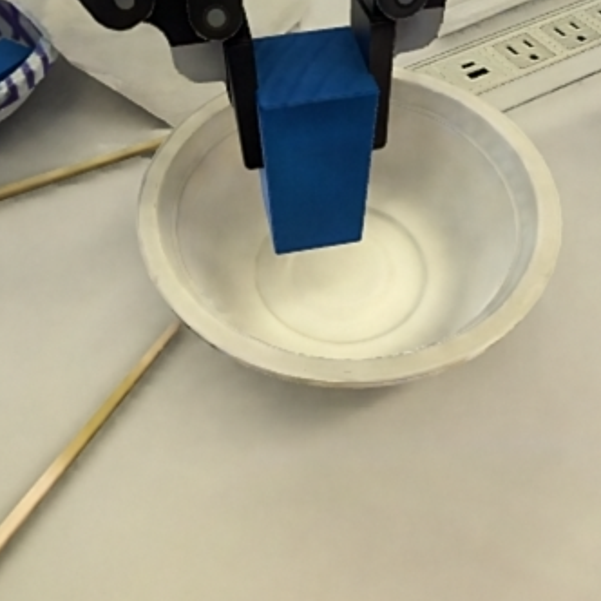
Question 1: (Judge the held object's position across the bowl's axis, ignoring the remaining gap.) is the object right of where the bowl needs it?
no

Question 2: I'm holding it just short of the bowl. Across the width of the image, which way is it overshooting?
To the left.

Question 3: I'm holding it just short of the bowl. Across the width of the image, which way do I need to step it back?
To the right.

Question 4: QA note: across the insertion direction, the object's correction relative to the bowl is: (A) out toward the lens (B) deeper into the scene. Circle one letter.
B

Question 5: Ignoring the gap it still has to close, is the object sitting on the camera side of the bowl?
Yes
